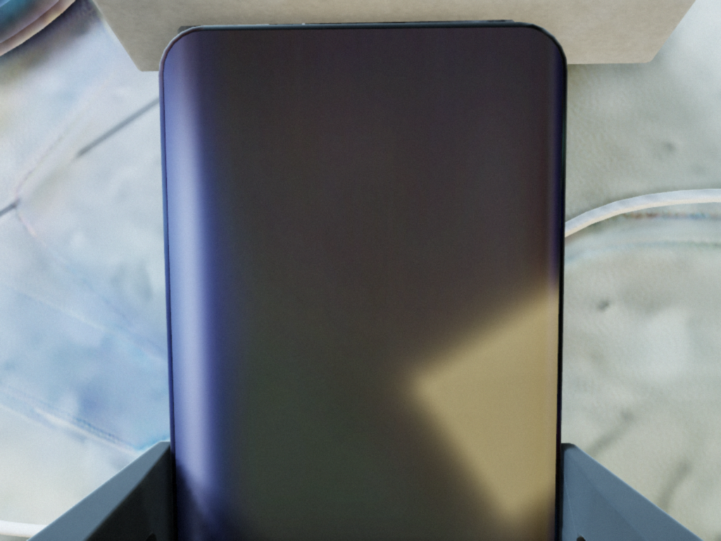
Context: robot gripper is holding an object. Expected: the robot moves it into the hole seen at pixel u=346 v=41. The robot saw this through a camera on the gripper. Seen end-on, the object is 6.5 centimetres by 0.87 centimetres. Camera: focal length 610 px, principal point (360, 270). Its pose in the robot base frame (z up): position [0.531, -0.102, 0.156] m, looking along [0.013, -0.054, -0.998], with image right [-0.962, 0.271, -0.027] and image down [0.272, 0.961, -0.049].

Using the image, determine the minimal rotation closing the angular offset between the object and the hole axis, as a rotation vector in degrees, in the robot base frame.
[19, -5, 0]
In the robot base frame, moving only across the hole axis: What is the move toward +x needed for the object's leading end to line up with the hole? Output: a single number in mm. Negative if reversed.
+4.9
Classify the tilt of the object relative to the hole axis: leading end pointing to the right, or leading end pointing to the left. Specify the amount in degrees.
Left, 0.6°
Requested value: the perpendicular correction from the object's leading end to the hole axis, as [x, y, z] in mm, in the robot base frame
[4.9, 3.8, -23.1]
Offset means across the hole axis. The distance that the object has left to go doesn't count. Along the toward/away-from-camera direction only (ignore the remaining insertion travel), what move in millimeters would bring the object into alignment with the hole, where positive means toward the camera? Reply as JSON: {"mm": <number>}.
{"mm": -23.7}
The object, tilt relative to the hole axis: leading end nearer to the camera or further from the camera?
Nearer
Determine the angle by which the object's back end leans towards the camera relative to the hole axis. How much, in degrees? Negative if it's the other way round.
-19.2
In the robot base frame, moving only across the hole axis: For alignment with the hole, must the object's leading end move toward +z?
No
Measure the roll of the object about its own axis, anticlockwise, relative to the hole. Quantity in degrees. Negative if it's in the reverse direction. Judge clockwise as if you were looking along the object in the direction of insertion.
-0.9
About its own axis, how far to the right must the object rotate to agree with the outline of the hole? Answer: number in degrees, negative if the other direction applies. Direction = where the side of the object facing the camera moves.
-0.9
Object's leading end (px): (362, 26)
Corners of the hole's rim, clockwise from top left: (173, 26), (520, 19), (508, 55), (190, 60)
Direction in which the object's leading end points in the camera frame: [-0.01, -1.00, -0.08]
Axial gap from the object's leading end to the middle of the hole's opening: 14.2 mm
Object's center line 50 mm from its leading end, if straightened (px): (362, 336)
